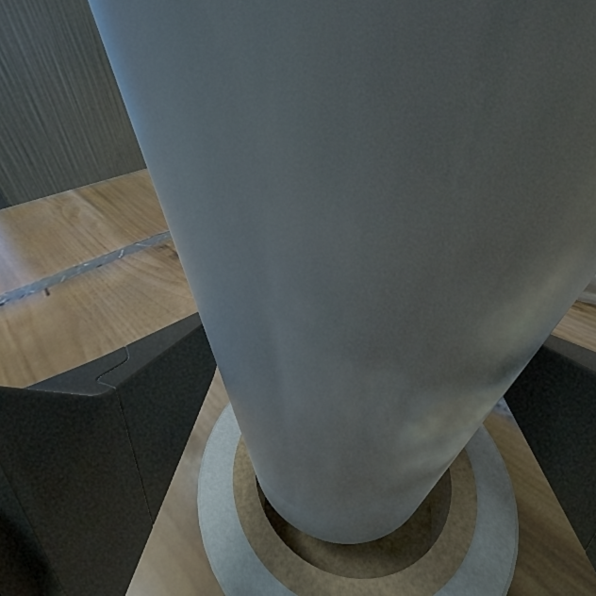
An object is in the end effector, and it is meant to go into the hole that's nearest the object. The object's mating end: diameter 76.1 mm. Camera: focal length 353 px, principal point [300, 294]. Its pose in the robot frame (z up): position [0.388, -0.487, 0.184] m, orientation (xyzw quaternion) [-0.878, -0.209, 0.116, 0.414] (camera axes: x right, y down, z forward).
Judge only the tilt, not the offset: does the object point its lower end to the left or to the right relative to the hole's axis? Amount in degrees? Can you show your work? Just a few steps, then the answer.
Lower end at [339, 444]
50 mm back along its center line: [348, 366]
If it were straight, that would be at [345, 366]
The difference has a component of 3.7 px to the right
At about 3.09 px/mm, that's 3.7 / 3.09 = 1.2 mm
Its top leans asin(1.2 / 50) = 1° that way, so its lower end points to the left
Answer: 1° left
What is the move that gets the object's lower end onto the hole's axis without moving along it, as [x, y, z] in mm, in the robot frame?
[6.5, -3.5, 0.0]
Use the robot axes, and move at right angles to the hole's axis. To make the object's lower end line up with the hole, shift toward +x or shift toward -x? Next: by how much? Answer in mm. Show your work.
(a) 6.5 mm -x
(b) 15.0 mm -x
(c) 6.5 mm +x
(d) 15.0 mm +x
Move to the right ≈ 5.2 mm, along [0.96, 0.29, 0.00]
Move away from the viewer ≈ -5.2 mm, along [-0.29, 0.96, 0.00]
x: 5.2 × 0.96 + -5.2 × -0.29 = 6.5 mm
Answer: c
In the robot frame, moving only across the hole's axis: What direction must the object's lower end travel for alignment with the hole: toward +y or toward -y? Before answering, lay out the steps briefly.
Move to the right ≈ 5.2 mm, along [0.96, 0.29, 0.00]
Move away from the viewer ≈ -5.2 mm, along [-0.29, 0.96, 0.00]
y: 5.2 × 0.29 + -5.2 × 0.96 = -3.5 mm
Answer: -y
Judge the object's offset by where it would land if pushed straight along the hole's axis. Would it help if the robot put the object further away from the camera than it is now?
No
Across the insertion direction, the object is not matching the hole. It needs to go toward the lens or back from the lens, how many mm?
Toward the lens, 5.2 mm.
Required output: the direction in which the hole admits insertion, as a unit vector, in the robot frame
[0.00, 0.00, -1.00]
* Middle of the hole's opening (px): [350, 459]
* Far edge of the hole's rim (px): [357, 382]
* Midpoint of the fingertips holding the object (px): [345, 326]
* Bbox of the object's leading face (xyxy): [253, 375, 427, 544]
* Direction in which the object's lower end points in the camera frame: [0.01, 0.78, 0.63]
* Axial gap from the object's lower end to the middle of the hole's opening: 1.0 mm
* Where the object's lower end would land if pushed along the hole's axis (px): [339, 445]
